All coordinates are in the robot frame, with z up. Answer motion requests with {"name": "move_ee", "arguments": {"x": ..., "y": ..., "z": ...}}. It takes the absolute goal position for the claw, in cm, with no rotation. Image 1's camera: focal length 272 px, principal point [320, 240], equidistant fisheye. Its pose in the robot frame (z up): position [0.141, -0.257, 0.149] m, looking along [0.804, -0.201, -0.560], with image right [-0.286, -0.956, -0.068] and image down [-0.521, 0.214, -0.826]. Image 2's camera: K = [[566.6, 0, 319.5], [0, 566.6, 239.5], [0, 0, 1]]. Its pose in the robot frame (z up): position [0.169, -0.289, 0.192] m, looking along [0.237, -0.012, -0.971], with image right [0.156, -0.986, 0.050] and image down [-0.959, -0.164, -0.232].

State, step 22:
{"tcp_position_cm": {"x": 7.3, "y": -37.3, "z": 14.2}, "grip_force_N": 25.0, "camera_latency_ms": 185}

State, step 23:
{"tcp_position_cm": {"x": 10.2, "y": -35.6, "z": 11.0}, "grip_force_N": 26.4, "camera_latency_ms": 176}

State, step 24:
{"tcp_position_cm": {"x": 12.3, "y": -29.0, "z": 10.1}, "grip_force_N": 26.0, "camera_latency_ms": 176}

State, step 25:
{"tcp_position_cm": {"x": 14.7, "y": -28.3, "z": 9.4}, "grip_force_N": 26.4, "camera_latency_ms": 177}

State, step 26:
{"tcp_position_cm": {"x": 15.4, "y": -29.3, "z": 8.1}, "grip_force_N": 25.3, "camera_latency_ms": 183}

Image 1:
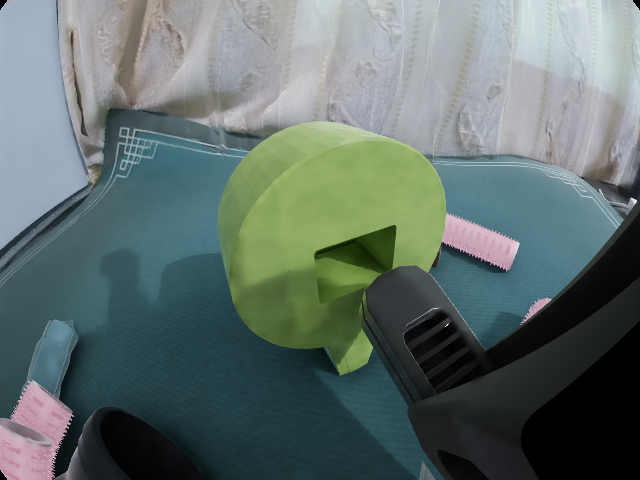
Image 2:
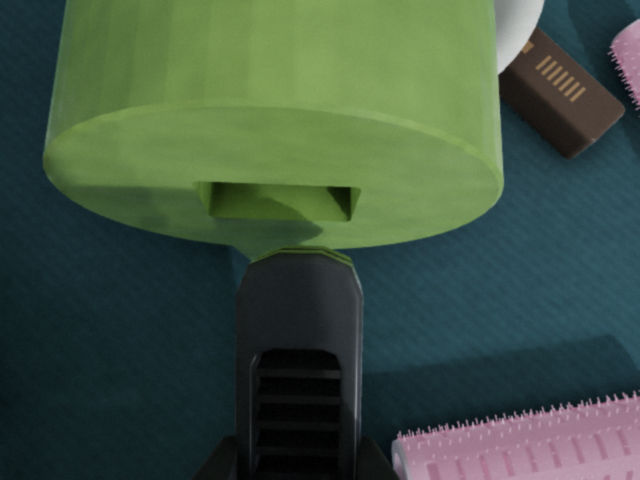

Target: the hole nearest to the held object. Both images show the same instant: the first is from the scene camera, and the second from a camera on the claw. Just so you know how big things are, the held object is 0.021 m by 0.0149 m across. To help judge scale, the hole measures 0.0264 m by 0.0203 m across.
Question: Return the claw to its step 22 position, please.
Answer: {"name": "move_ee", "arguments": {"x": 7.3, "y": -37.3, "z": 14.2}}
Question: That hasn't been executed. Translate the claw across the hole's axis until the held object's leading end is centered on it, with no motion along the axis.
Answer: {"name": "move_ee", "arguments": {"x": 15.3, "y": -28.9, "z": 8.4}}
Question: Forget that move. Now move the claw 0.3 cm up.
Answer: {"name": "move_ee", "arguments": {"x": 15.4, "y": -29.3, "z": 8.4}}
